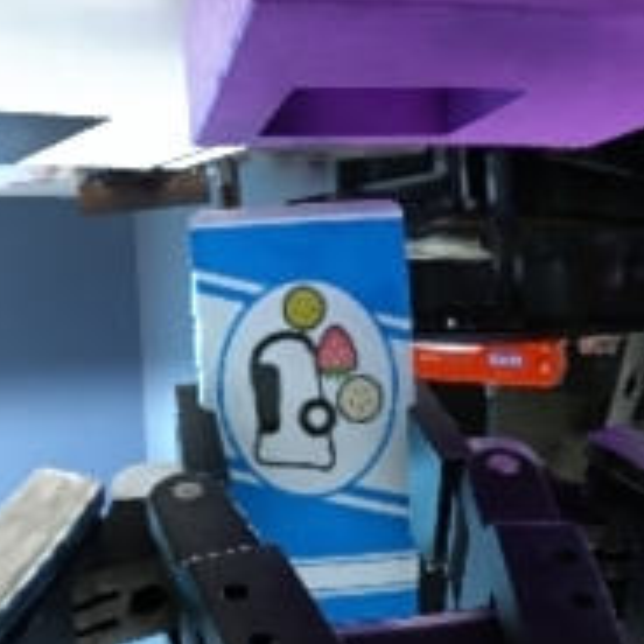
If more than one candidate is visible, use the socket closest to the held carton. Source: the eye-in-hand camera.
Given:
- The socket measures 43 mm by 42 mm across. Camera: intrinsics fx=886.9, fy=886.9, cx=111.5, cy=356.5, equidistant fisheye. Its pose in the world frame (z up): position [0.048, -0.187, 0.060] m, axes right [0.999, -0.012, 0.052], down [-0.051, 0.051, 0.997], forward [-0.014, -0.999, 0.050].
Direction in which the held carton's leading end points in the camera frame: [-0.08, -1.00, -0.06]
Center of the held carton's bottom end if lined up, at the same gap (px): (390, 203)
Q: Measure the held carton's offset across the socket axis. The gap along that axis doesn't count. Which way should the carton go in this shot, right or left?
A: It should go right.
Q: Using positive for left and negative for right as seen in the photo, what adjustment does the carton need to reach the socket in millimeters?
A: -20 mm
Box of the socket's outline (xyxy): [254, 85, 536, 138]
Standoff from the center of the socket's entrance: 0.017 m
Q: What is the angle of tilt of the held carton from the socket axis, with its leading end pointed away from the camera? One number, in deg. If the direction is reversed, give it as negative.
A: -0.8
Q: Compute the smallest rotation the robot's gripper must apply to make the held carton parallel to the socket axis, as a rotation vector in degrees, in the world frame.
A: [0, -1, 0]
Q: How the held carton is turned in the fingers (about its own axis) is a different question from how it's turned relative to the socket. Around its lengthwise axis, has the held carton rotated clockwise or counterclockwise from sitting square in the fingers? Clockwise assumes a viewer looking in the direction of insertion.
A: Counterclockwise
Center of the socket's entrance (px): (383, 114)
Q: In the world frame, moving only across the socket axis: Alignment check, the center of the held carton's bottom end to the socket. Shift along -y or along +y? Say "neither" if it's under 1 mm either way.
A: +y
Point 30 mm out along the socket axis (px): (395, 276)
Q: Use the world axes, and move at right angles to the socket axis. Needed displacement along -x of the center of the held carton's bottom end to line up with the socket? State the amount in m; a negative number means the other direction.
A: -0.016
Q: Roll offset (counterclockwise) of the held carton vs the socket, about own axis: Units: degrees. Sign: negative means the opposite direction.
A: 6.1
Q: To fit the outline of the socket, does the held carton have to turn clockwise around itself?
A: Yes
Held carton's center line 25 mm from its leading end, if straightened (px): (294, 342)
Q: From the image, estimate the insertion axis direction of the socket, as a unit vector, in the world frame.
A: [0.00, 0.00, -1.00]
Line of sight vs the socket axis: 78.2°
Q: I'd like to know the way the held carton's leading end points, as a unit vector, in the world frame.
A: [-0.02, 0.01, -1.00]
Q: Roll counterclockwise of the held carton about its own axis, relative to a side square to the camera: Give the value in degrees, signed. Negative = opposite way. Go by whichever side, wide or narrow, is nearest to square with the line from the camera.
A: -5.0
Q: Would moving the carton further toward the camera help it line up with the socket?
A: Yes
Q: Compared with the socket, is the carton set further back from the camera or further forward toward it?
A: Further back
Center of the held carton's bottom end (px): (287, 214)
